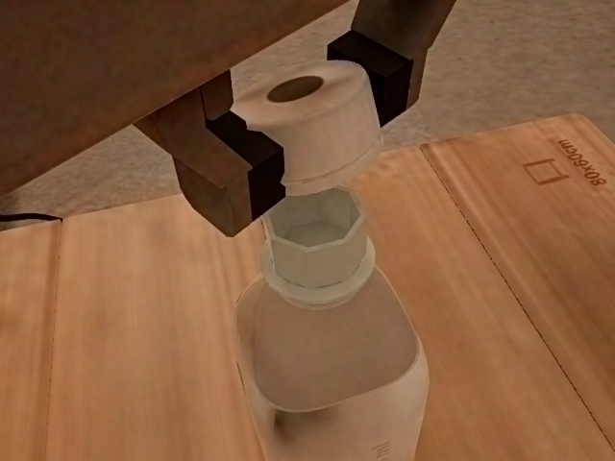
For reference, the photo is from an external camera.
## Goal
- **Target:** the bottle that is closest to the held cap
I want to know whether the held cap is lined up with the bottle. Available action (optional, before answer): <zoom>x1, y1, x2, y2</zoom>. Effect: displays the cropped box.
<zoom>200, 70, 480, 350</zoom>
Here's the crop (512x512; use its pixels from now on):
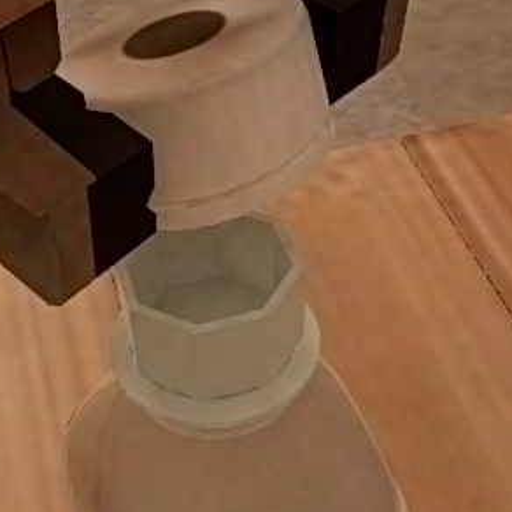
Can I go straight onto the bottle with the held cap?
Not yet. Tilt the held cap's rear end 12° right and 11° closer to the camera, pivoting on its bottom. Move the held cap 2 mm left and 1 mm closer to the camera. Then guide it straight on.
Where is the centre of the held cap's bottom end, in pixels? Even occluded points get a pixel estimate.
(212, 161)
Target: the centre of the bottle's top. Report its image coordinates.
(206, 261)
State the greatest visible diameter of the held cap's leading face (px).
250 px
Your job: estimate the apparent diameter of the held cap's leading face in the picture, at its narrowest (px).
114 px
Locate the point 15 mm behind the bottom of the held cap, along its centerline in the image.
(179, 52)
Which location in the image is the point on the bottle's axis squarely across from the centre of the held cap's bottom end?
(198, 168)
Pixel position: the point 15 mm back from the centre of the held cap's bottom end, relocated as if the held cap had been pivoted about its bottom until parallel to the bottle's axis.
(205, 60)
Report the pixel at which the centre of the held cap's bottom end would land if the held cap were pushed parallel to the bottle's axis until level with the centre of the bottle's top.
(219, 255)
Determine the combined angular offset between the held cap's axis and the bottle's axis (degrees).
16°
